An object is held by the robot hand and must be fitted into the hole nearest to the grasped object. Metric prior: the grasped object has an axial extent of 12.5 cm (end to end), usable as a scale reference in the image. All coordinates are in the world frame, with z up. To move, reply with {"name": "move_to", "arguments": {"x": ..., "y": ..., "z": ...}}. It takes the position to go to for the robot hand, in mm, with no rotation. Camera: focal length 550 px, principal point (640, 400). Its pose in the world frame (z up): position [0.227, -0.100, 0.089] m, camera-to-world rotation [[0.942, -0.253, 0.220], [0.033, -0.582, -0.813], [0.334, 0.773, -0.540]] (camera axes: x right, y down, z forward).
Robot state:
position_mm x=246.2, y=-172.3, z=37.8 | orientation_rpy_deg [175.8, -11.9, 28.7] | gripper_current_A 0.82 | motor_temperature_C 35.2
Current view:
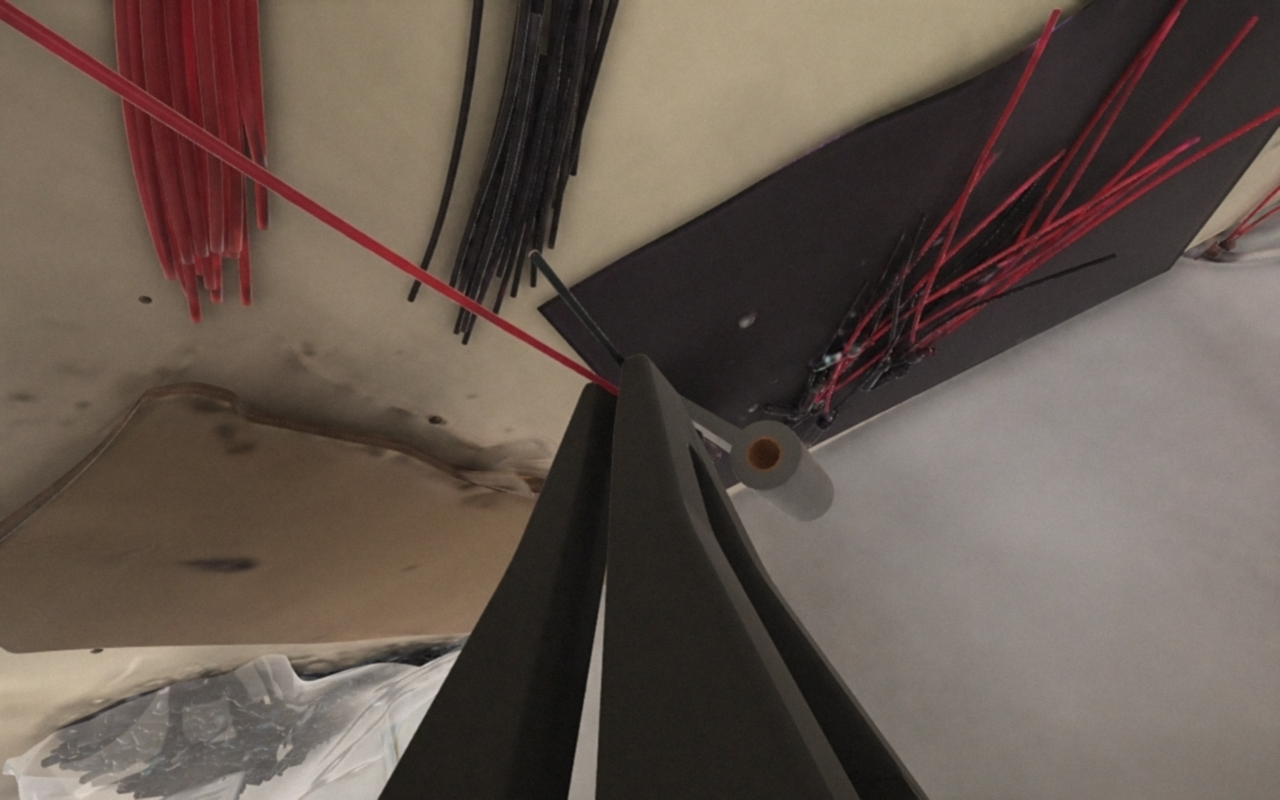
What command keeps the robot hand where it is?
{"name": "move_to", "arguments": {"x": 246.2, "y": -172.3, "z": 37.8}}

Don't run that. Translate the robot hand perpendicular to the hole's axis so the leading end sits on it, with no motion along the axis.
{"name": "move_to", "arguments": {"x": 253.3, "y": -167.9, "z": 38.5}}
